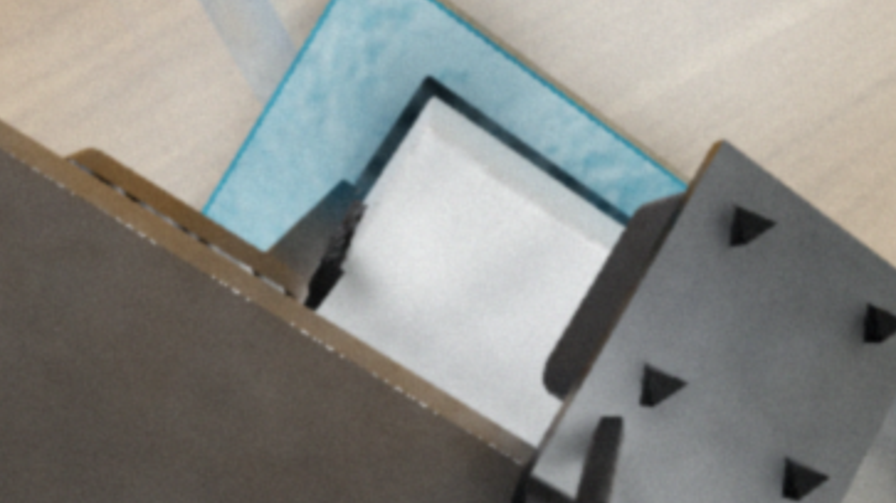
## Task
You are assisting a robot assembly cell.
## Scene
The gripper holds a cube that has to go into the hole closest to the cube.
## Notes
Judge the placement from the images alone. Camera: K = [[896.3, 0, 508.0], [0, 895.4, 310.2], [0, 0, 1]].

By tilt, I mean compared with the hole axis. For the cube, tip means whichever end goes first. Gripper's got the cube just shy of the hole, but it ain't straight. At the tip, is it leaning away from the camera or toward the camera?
Away
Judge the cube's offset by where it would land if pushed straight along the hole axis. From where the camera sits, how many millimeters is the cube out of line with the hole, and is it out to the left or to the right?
1 mm, to the right
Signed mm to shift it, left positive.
1 mm
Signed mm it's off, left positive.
-1 mm
